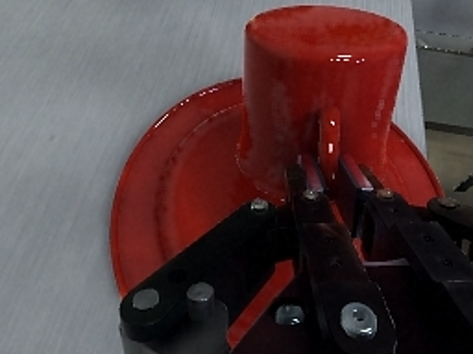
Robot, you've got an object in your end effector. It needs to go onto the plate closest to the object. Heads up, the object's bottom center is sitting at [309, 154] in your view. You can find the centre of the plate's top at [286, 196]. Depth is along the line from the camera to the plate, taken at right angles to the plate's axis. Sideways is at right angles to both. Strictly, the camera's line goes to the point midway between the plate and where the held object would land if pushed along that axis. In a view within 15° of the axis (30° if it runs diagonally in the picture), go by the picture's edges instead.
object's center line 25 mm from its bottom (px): [313, 120]
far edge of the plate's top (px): [315, 121]
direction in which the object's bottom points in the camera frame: [0.00, 0.82, 0.57]

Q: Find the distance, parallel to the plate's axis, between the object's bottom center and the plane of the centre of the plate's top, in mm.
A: Unclear from this far: roughly 27 to 54 mm. A closer look would help.
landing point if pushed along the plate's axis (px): [297, 183]

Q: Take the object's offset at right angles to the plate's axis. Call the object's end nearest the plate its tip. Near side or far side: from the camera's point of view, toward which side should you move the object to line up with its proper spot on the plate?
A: Near side

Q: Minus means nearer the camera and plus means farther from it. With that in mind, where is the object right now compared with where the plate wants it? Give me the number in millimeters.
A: +13 mm

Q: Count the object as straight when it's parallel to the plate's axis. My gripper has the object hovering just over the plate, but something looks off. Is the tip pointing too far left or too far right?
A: Too far right.

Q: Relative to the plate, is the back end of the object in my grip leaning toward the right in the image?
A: No

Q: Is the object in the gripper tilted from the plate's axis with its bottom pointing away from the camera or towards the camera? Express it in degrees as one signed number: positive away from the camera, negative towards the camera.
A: -23
